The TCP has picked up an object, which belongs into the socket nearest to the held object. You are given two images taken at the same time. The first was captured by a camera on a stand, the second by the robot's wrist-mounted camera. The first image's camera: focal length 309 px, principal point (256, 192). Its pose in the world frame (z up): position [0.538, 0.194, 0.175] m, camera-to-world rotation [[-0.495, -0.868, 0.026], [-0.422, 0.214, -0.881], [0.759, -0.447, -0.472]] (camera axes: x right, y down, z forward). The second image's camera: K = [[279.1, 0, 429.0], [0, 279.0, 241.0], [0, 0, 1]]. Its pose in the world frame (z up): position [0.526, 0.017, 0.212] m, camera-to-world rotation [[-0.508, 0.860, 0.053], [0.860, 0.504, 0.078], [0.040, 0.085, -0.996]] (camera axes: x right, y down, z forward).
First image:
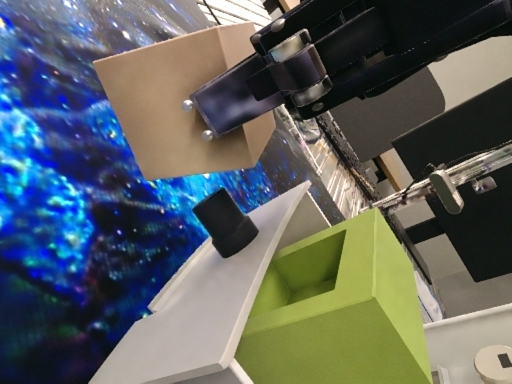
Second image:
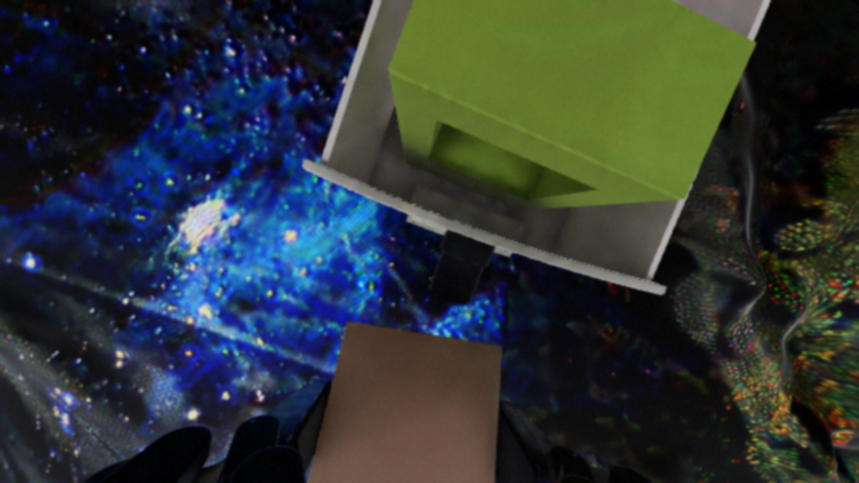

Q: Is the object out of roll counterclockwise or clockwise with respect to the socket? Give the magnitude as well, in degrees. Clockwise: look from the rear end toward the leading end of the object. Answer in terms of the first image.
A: counterclockwise, 2.9°
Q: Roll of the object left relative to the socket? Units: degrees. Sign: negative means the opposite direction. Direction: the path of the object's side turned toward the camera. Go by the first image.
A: -2.9
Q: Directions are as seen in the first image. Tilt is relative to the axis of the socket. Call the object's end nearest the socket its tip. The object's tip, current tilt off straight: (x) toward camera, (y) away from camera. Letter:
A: y
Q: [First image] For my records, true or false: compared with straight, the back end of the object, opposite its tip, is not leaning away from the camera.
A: True
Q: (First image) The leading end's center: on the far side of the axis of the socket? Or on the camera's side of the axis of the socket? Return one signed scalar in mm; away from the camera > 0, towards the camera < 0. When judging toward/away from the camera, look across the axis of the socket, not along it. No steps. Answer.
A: +2.6
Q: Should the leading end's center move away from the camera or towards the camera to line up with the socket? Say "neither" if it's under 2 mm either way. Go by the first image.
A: towards
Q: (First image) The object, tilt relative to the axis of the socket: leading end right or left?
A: left
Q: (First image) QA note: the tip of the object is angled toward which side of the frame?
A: Left
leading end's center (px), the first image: (216, 152)
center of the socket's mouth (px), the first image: (294, 272)
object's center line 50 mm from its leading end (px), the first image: (186, 58)
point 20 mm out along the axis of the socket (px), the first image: (275, 245)
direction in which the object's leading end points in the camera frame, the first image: [0.23, 0.86, 0.45]
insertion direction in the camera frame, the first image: [0.55, 0.83, 0.11]
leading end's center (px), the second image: (419, 335)
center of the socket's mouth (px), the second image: (494, 170)
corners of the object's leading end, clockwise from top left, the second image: (347, 320), (502, 345), (465, 344), (364, 327)
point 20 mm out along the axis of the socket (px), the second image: (477, 212)
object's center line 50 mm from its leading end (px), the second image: (399, 463)
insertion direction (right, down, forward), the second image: [0.37, -0.93, -0.06]
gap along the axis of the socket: 83.0 mm
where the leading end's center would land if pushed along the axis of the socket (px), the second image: (487, 167)
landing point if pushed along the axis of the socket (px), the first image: (295, 269)
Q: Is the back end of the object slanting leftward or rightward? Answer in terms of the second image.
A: It slants rightward.
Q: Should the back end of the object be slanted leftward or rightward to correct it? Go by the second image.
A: It should be slanted leftward.
